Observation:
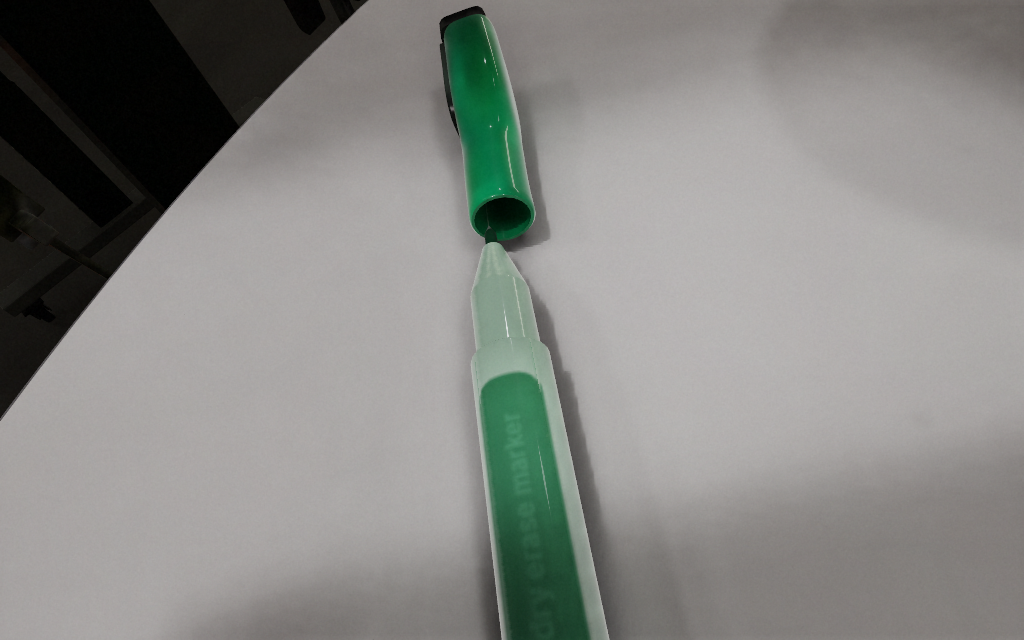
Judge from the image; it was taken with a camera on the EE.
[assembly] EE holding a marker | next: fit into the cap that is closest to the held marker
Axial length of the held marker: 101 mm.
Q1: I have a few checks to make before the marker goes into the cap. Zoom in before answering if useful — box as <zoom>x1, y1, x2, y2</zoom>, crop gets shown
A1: <zoom>360, 150, 610, 400</zoom>
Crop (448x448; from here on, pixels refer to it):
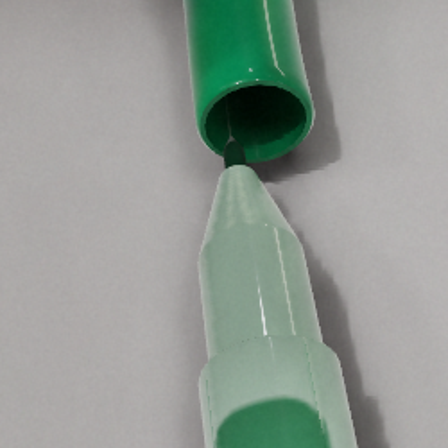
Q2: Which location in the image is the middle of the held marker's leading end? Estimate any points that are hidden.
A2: (230, 135)
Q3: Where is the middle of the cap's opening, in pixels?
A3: (255, 123)
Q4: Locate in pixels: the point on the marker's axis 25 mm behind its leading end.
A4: (269, 376)
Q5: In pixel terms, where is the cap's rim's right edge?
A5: (306, 114)
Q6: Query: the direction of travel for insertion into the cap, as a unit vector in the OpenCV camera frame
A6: [-0.13, -0.80, 0.58]
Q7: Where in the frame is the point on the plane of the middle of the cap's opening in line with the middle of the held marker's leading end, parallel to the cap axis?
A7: (227, 114)
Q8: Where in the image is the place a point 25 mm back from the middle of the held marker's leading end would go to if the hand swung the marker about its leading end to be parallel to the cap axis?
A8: (269, 381)
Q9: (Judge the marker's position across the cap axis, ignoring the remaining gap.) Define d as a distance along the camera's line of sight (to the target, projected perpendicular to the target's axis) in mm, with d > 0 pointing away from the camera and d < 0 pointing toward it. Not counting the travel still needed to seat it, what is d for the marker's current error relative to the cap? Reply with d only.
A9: -1.6
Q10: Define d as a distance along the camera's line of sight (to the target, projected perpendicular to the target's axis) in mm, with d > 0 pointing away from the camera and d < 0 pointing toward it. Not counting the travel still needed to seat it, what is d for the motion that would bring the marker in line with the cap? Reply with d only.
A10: 1.6
